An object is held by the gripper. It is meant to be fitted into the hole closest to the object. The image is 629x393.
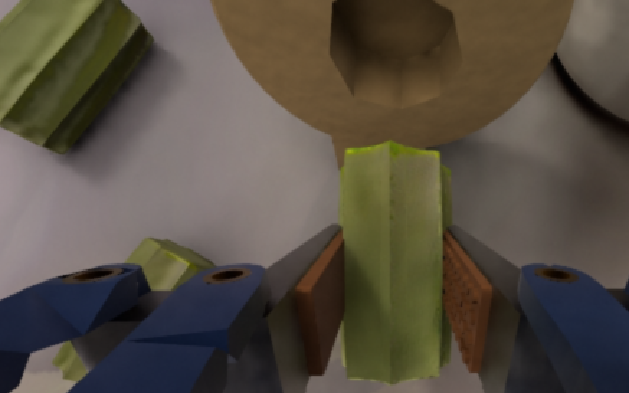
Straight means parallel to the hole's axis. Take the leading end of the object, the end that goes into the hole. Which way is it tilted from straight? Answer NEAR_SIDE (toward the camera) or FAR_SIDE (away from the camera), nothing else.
NEAR_SIDE

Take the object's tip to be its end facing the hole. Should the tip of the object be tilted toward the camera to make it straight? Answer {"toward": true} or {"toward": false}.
{"toward": false}

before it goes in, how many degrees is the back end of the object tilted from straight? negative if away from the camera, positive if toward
-6°

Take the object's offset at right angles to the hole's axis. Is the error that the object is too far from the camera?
Yes

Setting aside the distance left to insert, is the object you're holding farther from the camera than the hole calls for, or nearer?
Farther

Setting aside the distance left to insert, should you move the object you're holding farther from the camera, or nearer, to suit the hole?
Nearer
